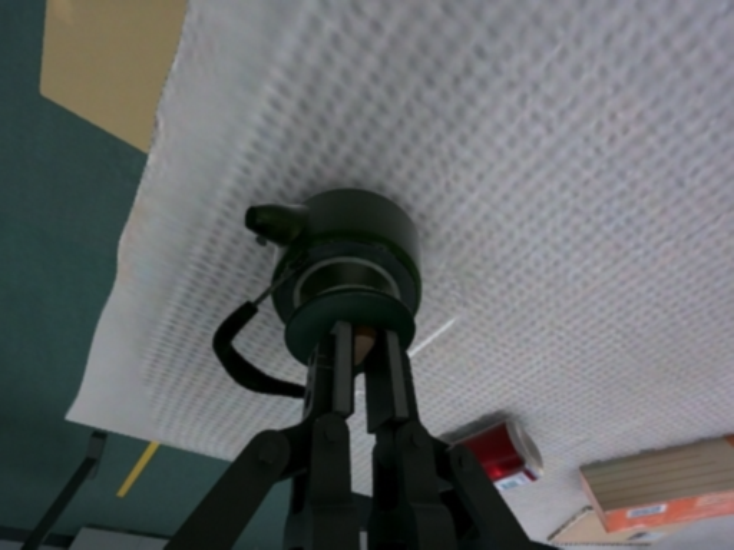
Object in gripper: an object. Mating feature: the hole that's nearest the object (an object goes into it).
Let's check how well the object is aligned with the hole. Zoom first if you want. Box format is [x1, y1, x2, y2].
[250, 200, 440, 390]
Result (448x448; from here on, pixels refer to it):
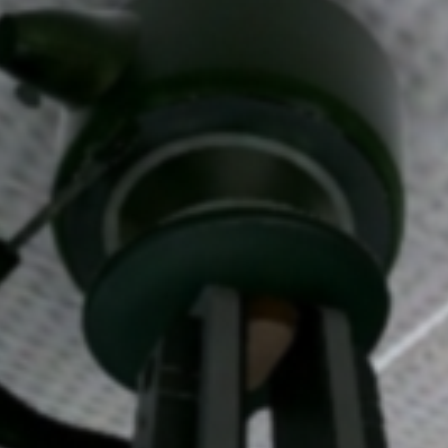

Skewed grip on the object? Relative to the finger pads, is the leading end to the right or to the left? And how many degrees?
Unclear from this view: somewhere between 30° left and 35° right. A closer look or another angle would help.

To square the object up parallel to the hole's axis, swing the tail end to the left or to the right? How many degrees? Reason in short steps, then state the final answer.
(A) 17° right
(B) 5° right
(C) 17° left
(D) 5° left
Leading end at (236, 279)
10 mm back along its center line: (238, 316)
If it were straight, that would be at (234, 312)
The difference has a component of 4.3 px to the right
At about 4.93 px/mm, that's 4.3 / 4.93 = 0.9 mm
Its tail end leans asin(0.9 / 10) = 5° that way, so its leading end points to the left
Answer: D

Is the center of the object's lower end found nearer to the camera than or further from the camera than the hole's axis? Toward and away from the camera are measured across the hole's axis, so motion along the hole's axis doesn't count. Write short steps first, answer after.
Leading end at (236, 279), hole at (229, 243)
Gap along the axis ≈ 17.0 mm
Pushed straight in, it lands at (238, 229)
Its miss has a component of 14.2 px nearer to the camera
Scale that way ≈ 3.34 px/mm
Offset = 14.2 / 3.34 = 4.3 mm
Answer: Nearer

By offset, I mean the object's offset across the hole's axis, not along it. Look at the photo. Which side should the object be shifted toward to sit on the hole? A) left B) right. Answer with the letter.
A

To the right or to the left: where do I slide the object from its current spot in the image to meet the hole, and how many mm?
To the left, 2.0 mm

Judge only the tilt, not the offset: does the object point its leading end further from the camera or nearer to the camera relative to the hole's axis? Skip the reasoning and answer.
Nearer

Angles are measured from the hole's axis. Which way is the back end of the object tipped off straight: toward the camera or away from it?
The back end is tipped away from the camera.

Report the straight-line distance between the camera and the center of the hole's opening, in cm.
16.7 cm

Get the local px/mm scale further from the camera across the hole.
3.3

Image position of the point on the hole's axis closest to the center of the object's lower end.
(226, 293)

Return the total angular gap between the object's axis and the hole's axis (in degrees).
8°
